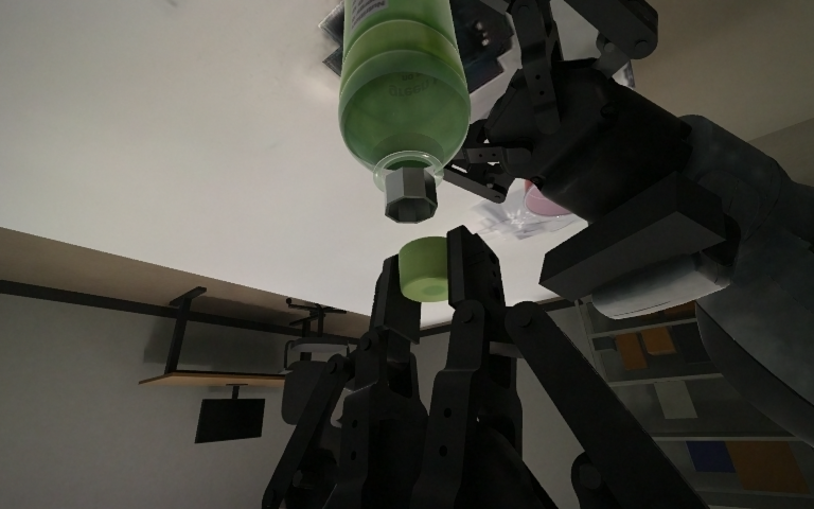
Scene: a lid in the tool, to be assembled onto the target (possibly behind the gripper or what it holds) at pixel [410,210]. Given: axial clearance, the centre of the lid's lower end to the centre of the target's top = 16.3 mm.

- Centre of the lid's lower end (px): x=430, y=254
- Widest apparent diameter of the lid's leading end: 65 px
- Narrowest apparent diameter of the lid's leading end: 32 px
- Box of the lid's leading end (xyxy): [398, 236, 463, 268]
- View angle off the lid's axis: 60 deg
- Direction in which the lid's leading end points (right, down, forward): [-0.04, -0.86, 0.50]
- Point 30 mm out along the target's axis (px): x=415, y=274
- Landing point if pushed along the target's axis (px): x=427, y=222
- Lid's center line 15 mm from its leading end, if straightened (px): x=433, y=285
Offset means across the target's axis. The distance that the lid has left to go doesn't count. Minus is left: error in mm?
7 mm
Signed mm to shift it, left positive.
7 mm
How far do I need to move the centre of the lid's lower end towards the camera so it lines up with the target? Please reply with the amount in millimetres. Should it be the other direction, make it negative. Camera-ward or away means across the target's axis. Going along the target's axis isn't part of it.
12
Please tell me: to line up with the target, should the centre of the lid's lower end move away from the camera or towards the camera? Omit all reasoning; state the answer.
Towards
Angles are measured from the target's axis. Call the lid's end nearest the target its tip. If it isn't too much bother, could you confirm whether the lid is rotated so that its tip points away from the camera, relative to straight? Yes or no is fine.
Yes
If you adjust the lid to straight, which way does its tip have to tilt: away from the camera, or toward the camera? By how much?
Toward the camera, 5 degrees
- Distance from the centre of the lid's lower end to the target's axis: 14 mm
